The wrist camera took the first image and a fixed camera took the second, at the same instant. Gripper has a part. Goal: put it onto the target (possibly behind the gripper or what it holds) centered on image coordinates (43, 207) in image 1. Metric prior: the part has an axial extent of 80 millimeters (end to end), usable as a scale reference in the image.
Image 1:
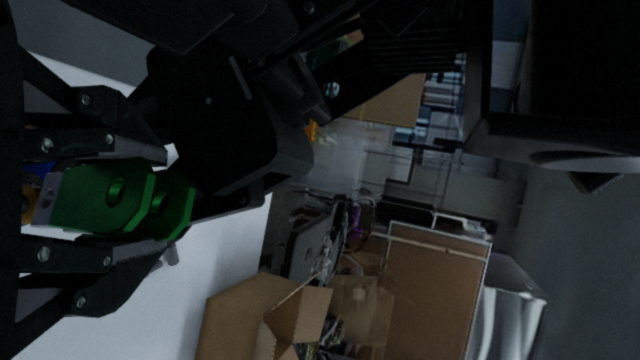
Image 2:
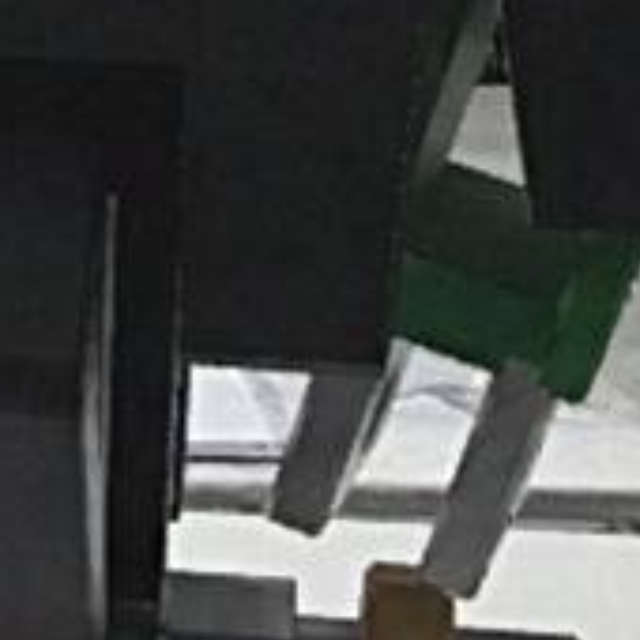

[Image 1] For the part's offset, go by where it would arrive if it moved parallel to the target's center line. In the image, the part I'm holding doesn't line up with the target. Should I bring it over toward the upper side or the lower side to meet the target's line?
lower

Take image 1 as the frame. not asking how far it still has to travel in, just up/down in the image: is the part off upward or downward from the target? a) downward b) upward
b

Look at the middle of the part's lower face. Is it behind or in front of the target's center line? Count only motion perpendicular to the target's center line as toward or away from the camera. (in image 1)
behind

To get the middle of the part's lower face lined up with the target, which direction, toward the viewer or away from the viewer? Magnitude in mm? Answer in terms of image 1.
toward, 0.8 mm

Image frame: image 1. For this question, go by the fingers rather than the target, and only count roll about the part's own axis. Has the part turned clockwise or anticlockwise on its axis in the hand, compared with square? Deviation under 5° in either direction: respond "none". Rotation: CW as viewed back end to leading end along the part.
clockwise

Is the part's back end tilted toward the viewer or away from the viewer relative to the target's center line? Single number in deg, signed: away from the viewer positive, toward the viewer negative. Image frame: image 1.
-18

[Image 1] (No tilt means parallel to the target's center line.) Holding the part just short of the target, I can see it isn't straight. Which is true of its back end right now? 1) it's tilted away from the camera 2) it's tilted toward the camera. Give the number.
2

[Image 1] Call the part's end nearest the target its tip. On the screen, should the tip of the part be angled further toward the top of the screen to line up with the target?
Yes
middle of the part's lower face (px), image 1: (59, 204)
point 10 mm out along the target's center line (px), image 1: (59, 212)
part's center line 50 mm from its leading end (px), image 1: (122, 201)
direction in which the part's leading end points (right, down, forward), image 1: [-0.87, 0.06, 0.49]
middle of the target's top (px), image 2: (410, 573)
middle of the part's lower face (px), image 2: (395, 507)
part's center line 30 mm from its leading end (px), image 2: (504, 217)
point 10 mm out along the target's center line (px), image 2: (416, 469)
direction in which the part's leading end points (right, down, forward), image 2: [-0.19, 0.88, 0.43]
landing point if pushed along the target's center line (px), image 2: (391, 582)
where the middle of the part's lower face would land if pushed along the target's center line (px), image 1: (49, 200)
